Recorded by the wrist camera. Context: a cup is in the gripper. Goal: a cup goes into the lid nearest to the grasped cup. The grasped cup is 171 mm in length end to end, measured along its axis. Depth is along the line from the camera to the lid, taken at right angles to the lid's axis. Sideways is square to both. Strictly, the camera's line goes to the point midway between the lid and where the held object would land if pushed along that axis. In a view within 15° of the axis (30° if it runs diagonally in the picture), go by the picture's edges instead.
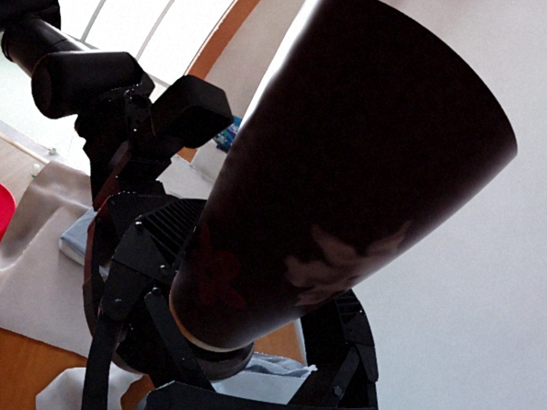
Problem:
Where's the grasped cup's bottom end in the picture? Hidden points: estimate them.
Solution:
(215, 306)

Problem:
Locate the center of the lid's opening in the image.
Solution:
(207, 316)

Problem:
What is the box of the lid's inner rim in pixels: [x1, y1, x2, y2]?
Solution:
[159, 276, 249, 361]

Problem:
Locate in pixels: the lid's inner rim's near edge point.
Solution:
(179, 346)

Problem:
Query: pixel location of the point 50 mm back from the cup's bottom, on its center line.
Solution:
(249, 270)

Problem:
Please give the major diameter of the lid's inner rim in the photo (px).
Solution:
101 px

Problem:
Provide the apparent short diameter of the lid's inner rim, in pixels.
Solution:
73 px

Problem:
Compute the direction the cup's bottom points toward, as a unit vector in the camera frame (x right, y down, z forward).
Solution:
[-0.47, 0.66, 0.59]

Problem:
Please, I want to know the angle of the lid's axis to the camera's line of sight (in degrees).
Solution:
42°

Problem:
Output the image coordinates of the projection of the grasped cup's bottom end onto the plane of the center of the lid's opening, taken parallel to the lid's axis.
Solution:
(207, 315)

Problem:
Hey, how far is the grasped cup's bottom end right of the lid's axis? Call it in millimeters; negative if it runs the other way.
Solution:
-0.4

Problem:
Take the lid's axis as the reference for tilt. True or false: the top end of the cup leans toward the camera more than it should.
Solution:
True

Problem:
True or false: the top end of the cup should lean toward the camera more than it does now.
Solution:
False
